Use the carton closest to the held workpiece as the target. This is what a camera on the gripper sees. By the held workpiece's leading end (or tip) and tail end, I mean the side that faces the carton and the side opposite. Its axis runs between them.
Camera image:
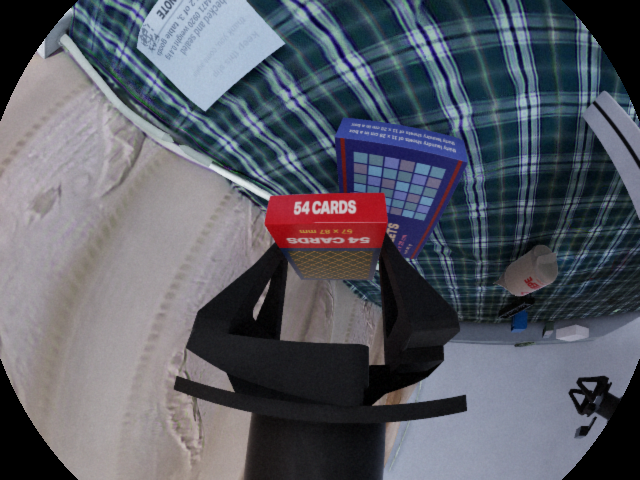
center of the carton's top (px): (388, 215)
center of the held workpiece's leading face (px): (332, 234)
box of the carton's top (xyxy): [333, 136, 469, 260]
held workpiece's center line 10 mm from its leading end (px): (332, 248)
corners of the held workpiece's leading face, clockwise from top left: (269, 195), (385, 191), (372, 259), (302, 259)
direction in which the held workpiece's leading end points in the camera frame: [0.05, -0.90, 0.44]
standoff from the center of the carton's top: 19.0 mm
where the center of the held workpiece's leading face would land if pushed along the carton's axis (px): (340, 211)
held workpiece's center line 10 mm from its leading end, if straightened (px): (328, 247)

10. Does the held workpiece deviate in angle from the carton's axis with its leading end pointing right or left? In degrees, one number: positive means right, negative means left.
-14

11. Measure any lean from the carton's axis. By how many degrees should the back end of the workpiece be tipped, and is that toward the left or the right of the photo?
14°, toward the left.

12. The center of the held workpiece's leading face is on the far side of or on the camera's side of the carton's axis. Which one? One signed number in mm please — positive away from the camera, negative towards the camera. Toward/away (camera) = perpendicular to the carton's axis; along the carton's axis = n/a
9.8

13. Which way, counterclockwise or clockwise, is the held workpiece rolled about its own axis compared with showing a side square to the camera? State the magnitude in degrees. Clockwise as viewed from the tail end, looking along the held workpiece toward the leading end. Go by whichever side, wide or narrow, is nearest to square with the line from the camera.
5 degrees counterclockwise

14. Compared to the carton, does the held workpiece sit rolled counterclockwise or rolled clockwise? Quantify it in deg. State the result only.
0 degrees
